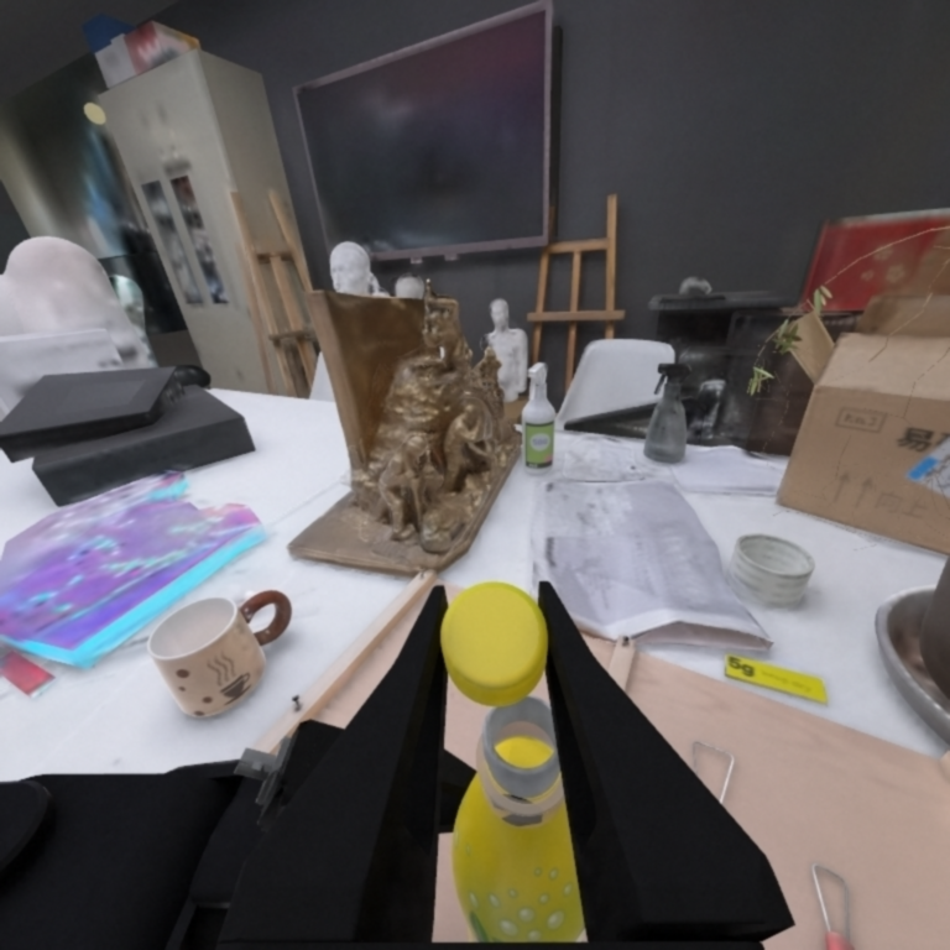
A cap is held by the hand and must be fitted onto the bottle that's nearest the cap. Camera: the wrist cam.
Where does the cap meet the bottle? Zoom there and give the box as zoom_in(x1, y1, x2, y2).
zoom_in(350, 610, 620, 880)
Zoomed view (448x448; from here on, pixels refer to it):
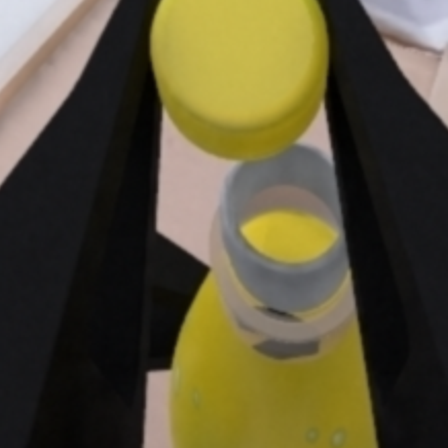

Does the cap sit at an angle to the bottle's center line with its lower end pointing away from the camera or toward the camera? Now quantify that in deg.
21.3 deg away

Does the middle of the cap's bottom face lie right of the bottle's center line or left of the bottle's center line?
Left

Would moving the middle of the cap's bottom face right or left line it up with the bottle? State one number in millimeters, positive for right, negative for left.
7.6

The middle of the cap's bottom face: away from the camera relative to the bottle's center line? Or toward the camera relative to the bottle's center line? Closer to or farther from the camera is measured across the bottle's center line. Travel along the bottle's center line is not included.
Away
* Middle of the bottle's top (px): (287, 199)
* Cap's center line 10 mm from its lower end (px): (239, 48)
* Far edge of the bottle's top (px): (282, 136)
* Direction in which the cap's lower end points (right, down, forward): [0.07, 0.65, 0.76]
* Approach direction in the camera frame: [0.07, 0.88, 0.47]
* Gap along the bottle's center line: 27.4 mm
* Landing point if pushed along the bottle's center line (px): (247, 156)
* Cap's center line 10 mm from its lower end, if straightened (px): (238, 29)
